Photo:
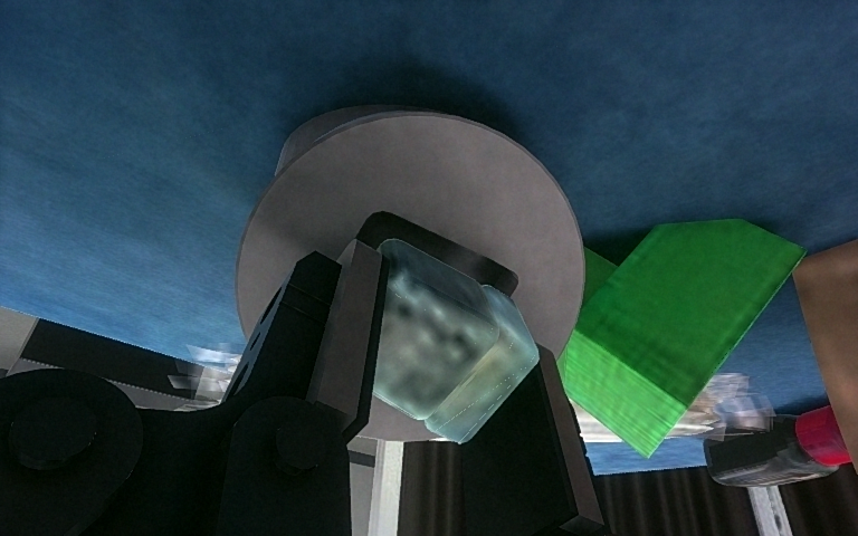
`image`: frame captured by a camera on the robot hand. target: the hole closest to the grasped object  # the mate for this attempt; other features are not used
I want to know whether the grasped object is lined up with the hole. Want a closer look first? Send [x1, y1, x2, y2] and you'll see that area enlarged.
[240, 90, 630, 480]
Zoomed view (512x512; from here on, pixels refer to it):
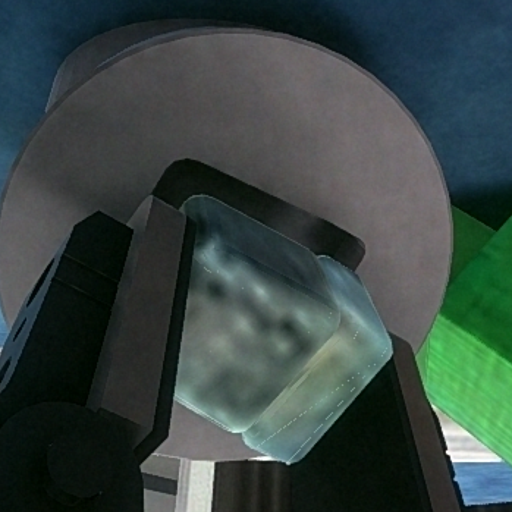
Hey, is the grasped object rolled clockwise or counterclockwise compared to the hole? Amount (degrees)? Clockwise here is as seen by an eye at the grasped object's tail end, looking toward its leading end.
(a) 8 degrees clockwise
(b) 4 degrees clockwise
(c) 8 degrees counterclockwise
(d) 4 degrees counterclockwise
b
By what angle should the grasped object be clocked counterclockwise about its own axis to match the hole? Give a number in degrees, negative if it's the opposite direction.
+4
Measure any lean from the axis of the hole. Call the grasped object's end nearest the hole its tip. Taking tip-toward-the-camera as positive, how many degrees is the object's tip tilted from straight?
6 degrees
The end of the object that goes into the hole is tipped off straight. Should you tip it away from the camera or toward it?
away
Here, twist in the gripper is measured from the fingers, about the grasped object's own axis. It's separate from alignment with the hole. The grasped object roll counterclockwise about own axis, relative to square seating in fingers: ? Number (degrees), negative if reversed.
-1
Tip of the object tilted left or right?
Right
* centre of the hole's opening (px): (233, 269)
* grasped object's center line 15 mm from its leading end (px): (250, 338)
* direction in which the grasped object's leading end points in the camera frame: [-0.12, -0.41, 0.90]
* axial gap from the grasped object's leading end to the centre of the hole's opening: 7 mm
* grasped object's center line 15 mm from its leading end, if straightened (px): (250, 328)
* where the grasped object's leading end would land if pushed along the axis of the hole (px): (234, 270)
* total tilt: 6 degrees
